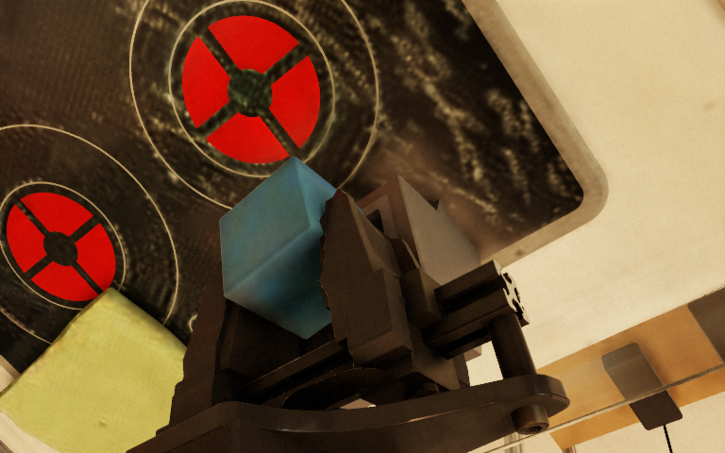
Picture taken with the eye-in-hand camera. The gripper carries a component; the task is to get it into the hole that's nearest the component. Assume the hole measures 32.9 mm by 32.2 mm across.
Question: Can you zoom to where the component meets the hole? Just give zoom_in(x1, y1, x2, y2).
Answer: zoom_in(170, 180, 410, 420)
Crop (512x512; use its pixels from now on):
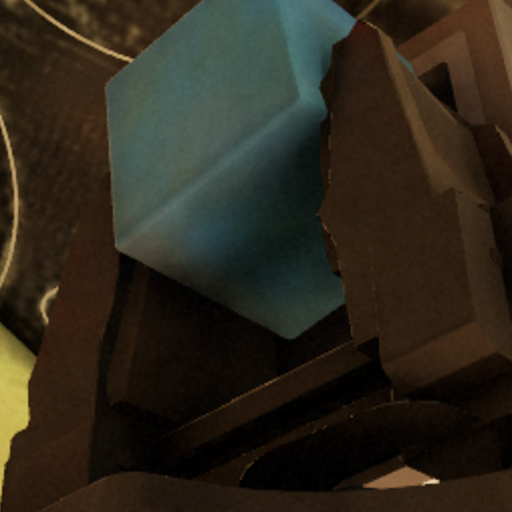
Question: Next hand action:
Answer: Twist the component 8.0 deg clockwise, as seen from its back end. Then push it straight in.
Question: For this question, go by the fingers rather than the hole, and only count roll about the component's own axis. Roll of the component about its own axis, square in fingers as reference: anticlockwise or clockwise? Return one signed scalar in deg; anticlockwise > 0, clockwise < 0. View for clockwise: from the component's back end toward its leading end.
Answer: 9.1
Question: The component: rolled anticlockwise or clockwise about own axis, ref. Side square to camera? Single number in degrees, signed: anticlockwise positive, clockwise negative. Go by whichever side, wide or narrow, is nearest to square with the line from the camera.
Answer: -28.9
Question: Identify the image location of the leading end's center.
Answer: (355, 198)
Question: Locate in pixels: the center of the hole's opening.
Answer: (368, 202)
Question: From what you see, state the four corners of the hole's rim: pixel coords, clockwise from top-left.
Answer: (272, 167), (446, 58), (486, 245), (285, 354)
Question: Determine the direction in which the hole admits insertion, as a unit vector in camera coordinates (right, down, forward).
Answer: [0.60, 0.48, 0.64]
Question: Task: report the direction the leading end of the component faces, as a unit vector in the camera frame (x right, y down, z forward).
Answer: [0.61, 0.48, 0.63]
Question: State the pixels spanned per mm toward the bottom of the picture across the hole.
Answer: 7.4
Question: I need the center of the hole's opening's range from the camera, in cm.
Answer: 15.9 cm
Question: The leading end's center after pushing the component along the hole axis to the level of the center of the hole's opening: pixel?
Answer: (366, 206)
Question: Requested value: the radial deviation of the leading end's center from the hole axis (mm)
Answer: 0.6
